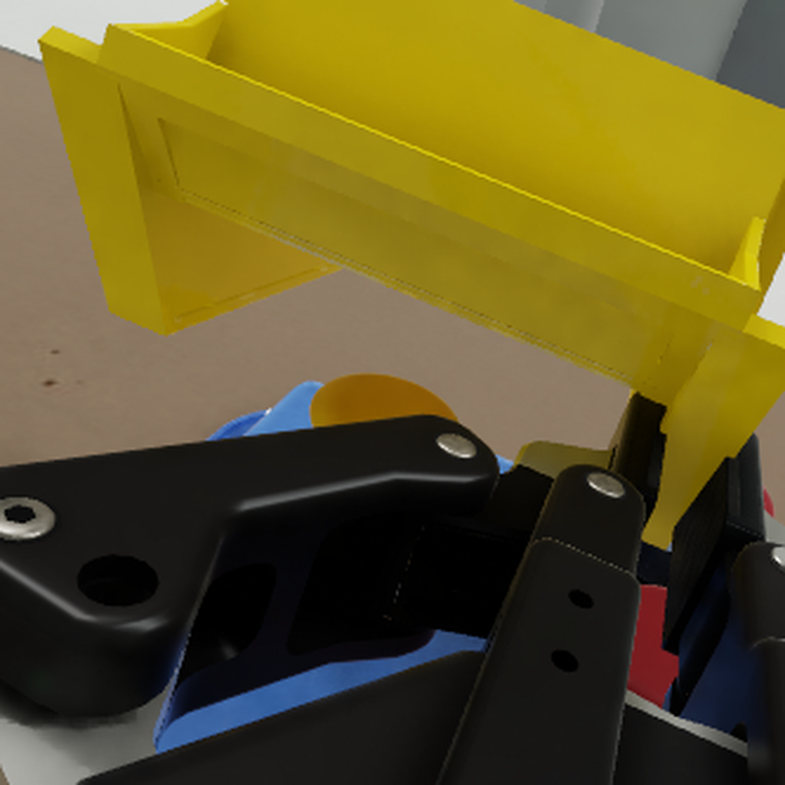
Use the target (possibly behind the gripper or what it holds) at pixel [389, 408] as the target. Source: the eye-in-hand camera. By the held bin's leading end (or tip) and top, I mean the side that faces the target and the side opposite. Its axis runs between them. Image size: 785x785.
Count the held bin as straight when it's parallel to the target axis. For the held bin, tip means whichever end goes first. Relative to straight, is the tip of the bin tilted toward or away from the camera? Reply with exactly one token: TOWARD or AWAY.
TOWARD
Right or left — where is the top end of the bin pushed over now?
It is pushed over to the right.
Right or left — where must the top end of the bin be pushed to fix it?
It must be pushed to the left.
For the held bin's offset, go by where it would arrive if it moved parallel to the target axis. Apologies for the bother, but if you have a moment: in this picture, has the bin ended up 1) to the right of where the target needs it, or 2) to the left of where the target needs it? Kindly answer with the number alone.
1
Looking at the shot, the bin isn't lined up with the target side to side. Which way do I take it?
Left
